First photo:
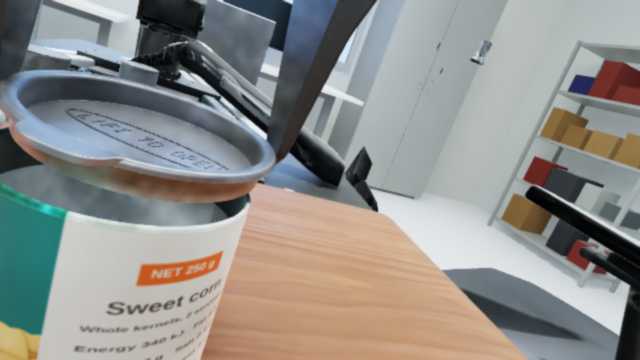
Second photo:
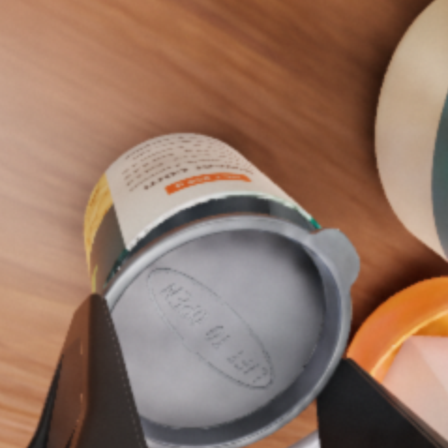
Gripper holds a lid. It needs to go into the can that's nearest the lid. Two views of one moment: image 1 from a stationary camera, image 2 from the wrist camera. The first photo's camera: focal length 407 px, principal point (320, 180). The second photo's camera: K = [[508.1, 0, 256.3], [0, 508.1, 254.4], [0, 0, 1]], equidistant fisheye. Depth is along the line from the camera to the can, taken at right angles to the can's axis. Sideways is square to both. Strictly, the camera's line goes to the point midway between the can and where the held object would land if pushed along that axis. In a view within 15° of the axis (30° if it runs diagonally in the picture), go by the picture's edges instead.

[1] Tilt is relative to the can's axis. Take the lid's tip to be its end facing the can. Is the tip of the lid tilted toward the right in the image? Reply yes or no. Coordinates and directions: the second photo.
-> no
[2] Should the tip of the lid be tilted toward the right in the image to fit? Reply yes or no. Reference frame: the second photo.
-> yes
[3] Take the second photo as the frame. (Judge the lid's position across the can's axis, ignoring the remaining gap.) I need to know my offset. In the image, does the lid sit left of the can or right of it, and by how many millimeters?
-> Left of it, 4.2 mm
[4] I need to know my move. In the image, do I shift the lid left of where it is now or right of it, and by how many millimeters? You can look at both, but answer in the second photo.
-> Right of it, 4.2 mm
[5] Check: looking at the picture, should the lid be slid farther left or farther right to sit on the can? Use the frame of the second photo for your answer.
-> Farther right
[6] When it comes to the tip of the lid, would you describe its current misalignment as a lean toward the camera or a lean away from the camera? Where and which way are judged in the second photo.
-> Away
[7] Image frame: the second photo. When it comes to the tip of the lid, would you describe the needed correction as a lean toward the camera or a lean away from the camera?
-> Toward
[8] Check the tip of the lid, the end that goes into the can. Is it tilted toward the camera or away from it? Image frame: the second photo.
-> Away from it
